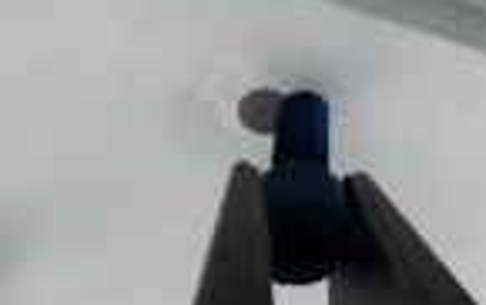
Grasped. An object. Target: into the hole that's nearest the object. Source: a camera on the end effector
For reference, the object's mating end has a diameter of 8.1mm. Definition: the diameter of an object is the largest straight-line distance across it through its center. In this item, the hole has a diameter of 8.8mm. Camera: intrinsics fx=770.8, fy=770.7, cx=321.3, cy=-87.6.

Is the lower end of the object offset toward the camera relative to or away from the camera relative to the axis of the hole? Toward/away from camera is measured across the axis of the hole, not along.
Toward
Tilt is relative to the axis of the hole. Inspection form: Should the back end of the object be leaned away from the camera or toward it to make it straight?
The back end should be leaned 4.7° away from the camera.
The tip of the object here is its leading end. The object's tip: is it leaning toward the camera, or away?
away
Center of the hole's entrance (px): (266, 112)
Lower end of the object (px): (303, 111)
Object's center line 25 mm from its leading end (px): (296, 227)
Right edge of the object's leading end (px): (330, 114)
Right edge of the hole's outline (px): (294, 115)
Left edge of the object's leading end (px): (276, 108)
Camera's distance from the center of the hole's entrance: 12.5 cm
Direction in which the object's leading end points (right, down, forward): [0.01, -0.33, 0.94]
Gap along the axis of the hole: 1.7 mm
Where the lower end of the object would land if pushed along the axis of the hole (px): (304, 104)
